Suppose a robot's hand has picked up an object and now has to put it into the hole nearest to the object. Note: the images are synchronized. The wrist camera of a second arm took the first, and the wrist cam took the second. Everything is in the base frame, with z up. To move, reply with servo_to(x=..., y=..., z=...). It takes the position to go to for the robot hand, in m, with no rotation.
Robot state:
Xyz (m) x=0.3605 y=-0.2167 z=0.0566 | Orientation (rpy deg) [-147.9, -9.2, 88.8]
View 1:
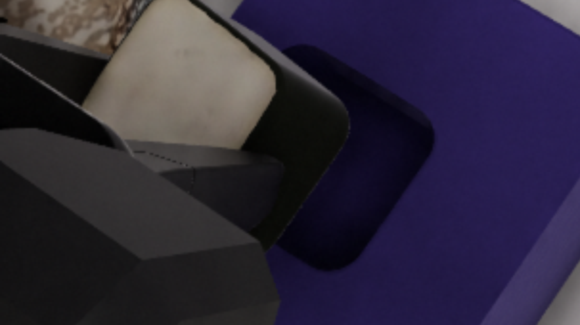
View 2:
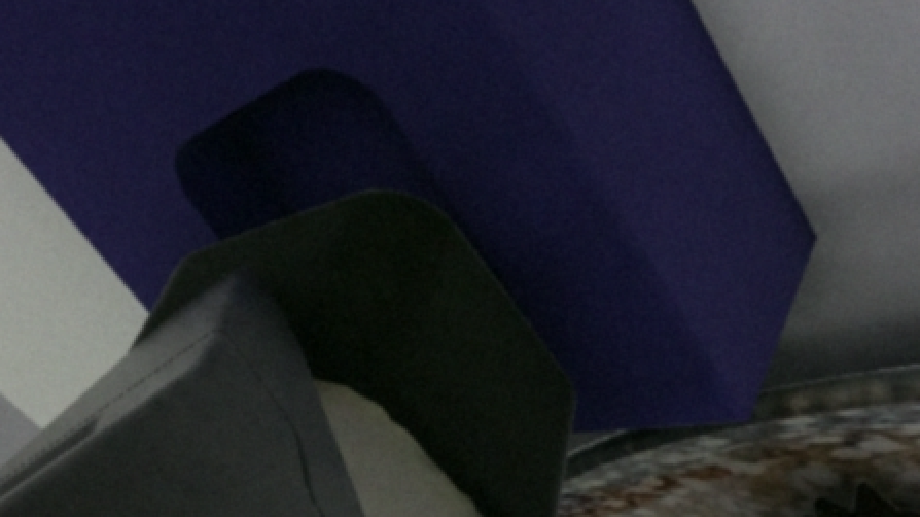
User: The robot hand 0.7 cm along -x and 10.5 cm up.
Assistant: servo_to(x=0.3535, y=-0.2167, z=0.1616)
